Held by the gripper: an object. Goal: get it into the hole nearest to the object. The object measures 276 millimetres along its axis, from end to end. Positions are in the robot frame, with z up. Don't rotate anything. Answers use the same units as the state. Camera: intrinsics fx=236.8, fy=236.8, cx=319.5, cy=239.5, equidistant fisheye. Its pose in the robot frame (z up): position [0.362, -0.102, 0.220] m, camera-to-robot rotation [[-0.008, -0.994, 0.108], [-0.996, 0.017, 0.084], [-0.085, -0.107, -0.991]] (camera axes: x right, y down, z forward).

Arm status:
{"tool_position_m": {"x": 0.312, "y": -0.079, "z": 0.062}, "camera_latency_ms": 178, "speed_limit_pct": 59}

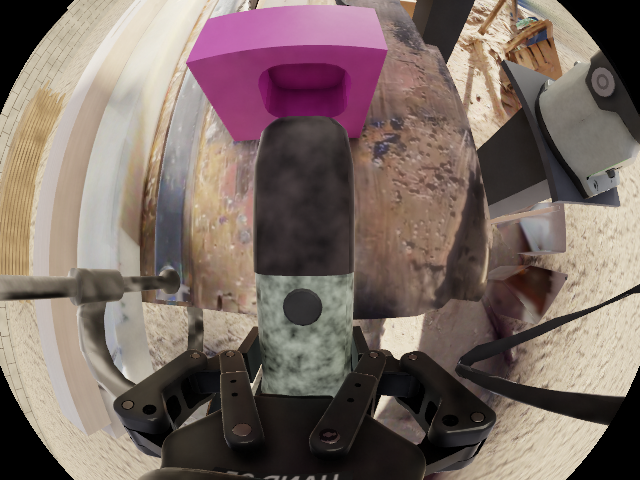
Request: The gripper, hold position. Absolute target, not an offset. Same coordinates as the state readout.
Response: {"x": 0.312, "y": -0.079, "z": 0.062}
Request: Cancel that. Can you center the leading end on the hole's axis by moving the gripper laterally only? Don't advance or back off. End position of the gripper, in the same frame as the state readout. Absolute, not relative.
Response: {"x": 0.312, "y": -0.078, "z": 0.061}
